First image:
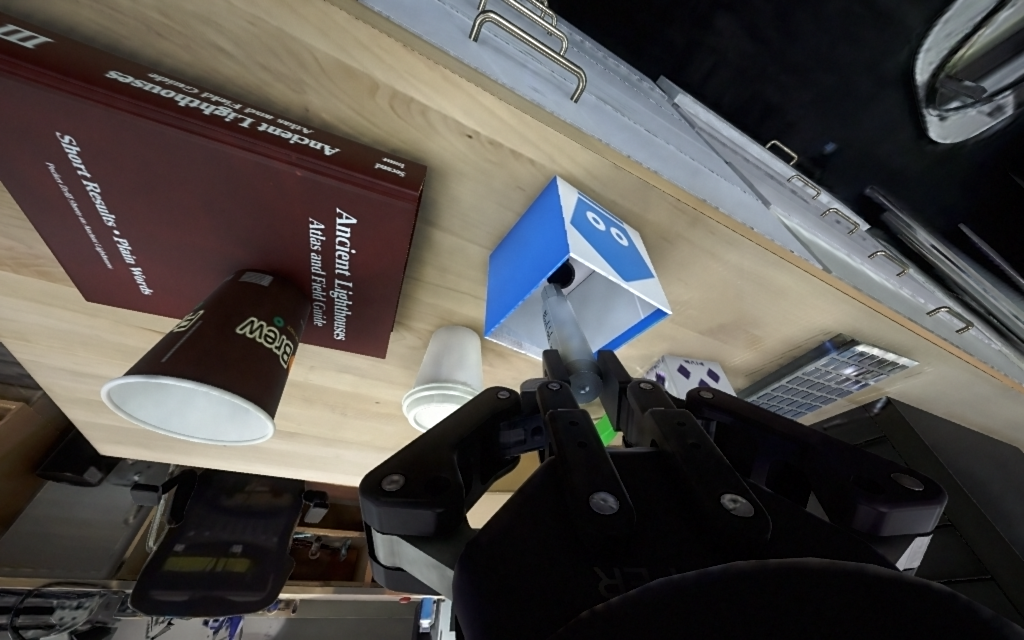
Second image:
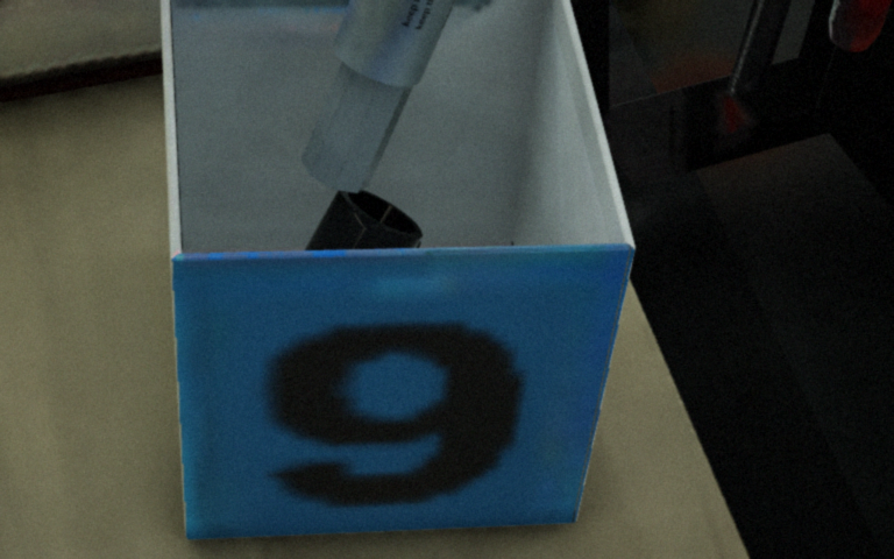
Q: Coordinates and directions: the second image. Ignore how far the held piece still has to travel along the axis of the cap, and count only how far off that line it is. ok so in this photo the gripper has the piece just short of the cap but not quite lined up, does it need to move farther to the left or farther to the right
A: farther to the right
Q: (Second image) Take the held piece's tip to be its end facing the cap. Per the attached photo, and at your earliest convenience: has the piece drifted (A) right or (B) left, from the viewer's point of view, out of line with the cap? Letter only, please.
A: B
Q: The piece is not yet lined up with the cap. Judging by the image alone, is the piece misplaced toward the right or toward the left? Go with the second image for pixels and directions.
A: Toward the left
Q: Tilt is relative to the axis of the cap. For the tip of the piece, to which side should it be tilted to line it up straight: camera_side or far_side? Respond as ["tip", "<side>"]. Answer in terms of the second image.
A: ["tip", "camera_side"]
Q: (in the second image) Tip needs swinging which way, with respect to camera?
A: Toward the camera.
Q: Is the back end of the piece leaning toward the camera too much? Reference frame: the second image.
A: Yes
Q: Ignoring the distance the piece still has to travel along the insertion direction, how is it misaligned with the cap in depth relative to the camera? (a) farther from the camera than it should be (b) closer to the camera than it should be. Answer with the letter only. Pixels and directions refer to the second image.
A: b
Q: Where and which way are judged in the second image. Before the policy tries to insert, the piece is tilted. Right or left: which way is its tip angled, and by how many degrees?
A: Right, 6 degrees
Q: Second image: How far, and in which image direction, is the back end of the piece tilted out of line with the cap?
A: 6° to the left
